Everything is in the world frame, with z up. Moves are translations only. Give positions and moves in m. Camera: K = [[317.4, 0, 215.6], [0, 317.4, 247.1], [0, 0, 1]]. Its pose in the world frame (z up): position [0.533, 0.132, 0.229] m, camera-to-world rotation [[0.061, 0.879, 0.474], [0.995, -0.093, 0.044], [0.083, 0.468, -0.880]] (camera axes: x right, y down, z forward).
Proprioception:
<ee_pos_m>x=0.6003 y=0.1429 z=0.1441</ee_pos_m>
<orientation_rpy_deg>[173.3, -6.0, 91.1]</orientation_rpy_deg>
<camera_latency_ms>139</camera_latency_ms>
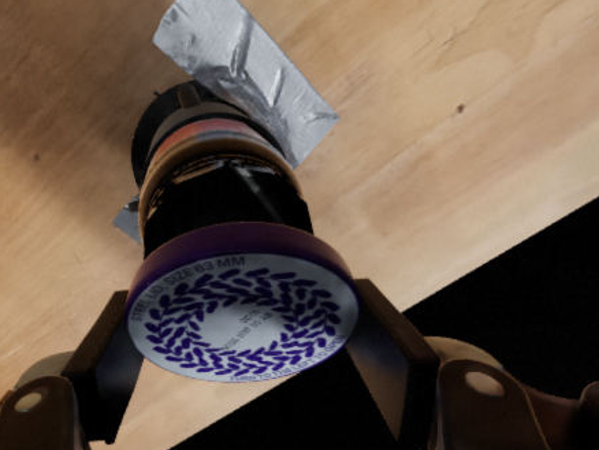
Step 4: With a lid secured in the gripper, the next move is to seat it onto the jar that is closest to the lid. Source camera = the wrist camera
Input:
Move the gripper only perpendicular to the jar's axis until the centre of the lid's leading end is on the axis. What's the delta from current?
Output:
x=-0.0079 y=-0.0002 z=0.0000
